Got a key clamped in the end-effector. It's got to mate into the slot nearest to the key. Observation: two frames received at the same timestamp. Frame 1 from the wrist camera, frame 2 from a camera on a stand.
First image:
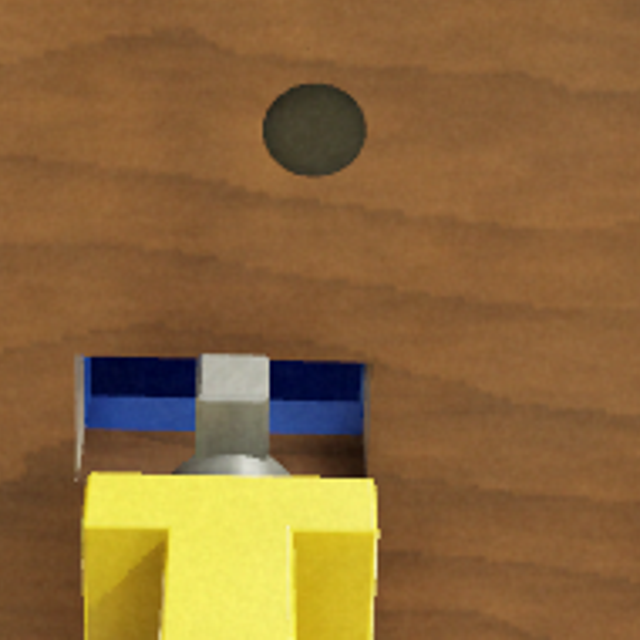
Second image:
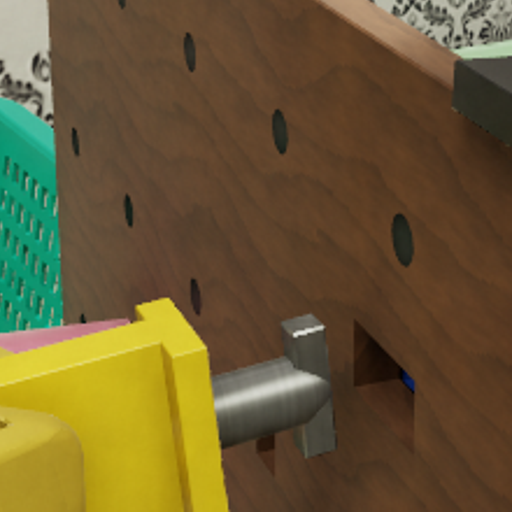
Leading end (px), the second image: (325, 381)
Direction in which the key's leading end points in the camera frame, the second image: [0.89, -0.20, 0.40]
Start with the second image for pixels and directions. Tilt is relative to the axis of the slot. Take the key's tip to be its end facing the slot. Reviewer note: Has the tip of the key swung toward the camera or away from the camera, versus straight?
The tip has swung 2.6° toward the camera.
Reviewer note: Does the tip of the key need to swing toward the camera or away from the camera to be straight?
The tip needs to swing 2.6° away from the camera.
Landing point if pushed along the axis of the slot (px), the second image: (385, 370)
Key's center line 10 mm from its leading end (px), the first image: (229, 587)
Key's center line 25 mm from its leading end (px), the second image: (110, 444)
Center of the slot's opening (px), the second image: (383, 384)
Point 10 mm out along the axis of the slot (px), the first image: (219, 521)
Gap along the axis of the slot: 7.4 mm
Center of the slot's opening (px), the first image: (222, 422)
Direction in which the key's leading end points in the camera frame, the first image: [0.02, -0.48, 0.88]
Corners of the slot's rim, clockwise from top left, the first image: (76, 357), (371, 364), (365, 486), (78, 479)
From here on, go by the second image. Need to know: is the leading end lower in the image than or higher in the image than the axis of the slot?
Higher
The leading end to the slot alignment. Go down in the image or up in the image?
Down
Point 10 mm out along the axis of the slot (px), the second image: (302, 400)
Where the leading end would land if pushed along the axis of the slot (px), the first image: (233, 393)
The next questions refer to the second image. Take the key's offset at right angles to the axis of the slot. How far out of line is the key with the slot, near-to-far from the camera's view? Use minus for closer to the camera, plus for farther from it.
-1.6 mm
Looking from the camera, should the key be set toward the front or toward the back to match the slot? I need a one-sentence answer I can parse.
It should be set toward the back.
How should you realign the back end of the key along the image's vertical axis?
Tilt it up
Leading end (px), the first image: (231, 463)
